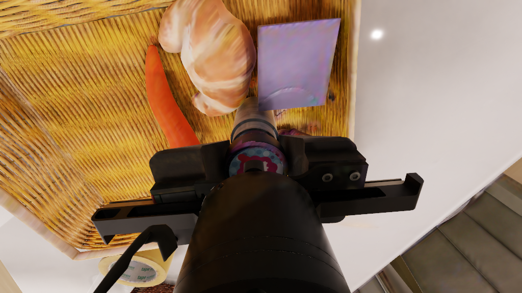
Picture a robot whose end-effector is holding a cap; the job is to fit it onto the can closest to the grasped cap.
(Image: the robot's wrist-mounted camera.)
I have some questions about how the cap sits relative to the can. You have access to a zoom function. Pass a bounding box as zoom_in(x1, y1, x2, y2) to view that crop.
zoom_in(210, 100, 310, 200)
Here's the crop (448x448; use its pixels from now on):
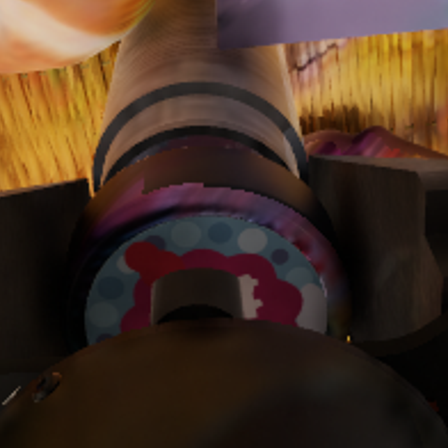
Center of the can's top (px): [200, 218]
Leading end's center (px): [204, 269]
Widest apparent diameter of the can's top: 209 px
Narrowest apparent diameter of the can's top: 175 px
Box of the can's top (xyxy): [95, 125, 304, 301]
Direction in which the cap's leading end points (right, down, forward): [-0.05, -0.45, 0.89]
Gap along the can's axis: 12.3 mm
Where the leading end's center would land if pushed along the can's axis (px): [204, 232]

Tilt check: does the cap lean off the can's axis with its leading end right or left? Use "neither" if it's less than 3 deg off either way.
neither

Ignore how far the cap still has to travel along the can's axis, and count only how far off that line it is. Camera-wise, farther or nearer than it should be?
Farther

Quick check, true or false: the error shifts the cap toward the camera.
False

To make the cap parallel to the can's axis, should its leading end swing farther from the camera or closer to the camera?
Closer

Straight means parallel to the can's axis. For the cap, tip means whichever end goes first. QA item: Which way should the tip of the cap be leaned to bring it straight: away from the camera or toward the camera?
The tip should be leaned 5° toward the camera.
